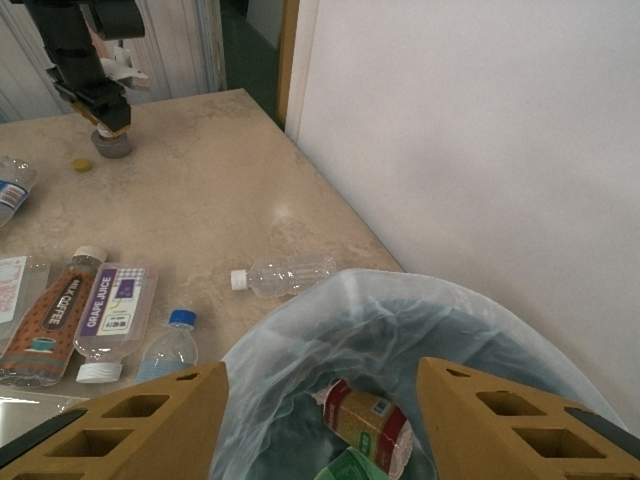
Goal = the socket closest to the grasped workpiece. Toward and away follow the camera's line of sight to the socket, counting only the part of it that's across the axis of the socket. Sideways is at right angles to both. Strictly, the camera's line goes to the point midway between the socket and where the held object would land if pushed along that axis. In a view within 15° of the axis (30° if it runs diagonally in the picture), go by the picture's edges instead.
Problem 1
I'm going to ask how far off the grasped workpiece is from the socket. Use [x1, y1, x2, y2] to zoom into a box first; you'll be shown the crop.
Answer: [70, 90, 170, 190]
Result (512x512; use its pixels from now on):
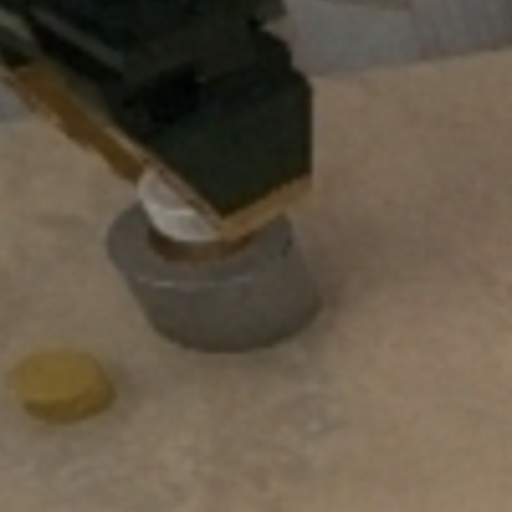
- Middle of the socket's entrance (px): (200, 234)
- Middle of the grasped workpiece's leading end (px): (201, 213)
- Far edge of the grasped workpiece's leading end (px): (187, 187)
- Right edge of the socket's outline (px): (251, 225)
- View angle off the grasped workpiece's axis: 52 deg
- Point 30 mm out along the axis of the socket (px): (162, 163)
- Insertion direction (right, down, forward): [-0.20, 0.54, 0.82]
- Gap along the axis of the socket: 8.9 mm
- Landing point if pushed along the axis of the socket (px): (211, 234)
